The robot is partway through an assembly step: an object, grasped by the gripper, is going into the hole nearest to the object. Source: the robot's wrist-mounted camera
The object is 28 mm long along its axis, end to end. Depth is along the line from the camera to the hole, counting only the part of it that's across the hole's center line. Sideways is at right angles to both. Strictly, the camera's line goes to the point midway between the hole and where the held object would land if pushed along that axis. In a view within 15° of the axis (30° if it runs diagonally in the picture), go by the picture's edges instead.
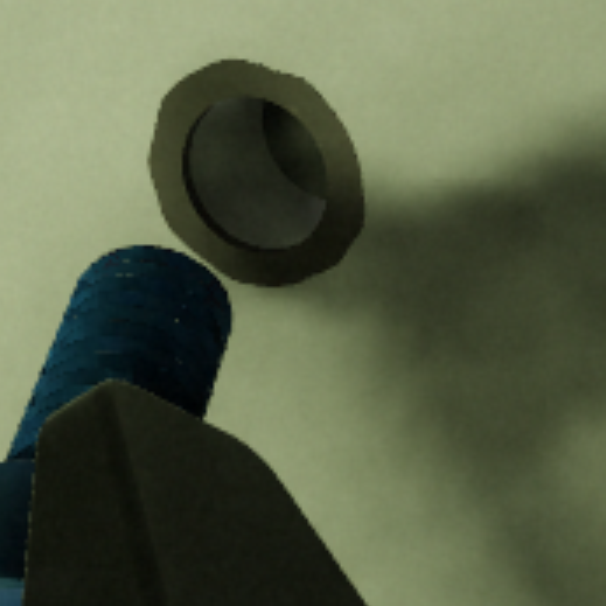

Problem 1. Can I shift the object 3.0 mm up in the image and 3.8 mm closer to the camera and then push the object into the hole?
No. Tilt the object's back end 22° up in the image and 4° farther from the camera, pivoting on its leading end. Then make that move, and slide it straight in.
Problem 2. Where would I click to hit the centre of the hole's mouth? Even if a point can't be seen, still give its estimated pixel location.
x=253, y=175
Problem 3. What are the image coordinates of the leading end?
x=154, y=306
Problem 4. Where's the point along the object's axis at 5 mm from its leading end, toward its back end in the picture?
x=133, y=364
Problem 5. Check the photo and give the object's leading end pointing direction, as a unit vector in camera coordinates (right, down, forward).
[0.20, -0.50, 0.84]
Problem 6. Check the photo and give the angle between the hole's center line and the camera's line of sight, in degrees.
32
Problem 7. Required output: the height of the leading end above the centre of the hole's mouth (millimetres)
9.0
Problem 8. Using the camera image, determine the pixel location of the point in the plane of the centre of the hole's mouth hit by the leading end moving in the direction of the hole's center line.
x=233, y=253
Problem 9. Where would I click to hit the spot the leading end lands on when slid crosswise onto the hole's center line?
x=174, y=224
